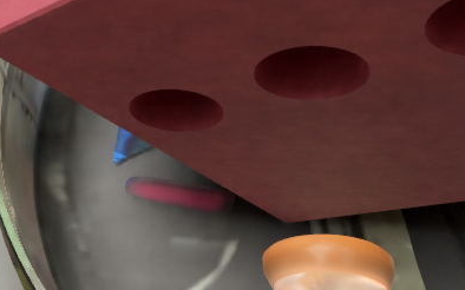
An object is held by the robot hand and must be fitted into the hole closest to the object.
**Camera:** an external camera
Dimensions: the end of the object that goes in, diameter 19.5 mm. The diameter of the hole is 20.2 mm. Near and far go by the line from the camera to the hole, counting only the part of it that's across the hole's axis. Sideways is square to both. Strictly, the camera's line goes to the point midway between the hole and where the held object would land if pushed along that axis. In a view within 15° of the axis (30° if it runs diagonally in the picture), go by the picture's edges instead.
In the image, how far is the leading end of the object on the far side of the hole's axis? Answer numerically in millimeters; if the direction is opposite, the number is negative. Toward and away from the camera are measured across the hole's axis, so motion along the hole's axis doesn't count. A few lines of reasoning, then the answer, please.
Leading end at [325, 257], hole at [310, 74]
Gap along the axis ≈ 32.9 mm
Pushed straight in, it lands at [311, 79]
Its miss has a component of 4.9 px farther from the camera
Scale that way ≈ 2.62 px/mm
Offset = 4.9 / 2.62 = 1.9 mm
=> 1.9

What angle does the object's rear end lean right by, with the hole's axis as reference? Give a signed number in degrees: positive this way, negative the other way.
2

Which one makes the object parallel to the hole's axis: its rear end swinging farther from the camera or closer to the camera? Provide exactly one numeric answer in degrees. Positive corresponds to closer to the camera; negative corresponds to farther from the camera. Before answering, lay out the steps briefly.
If it were straight, the object would be seen about 74° from end-on
It's seen about 68° from end-on
Its rear end leans 74 - 68 = 6° closer to the camera, so its leading end points farther from the camera
=> -6
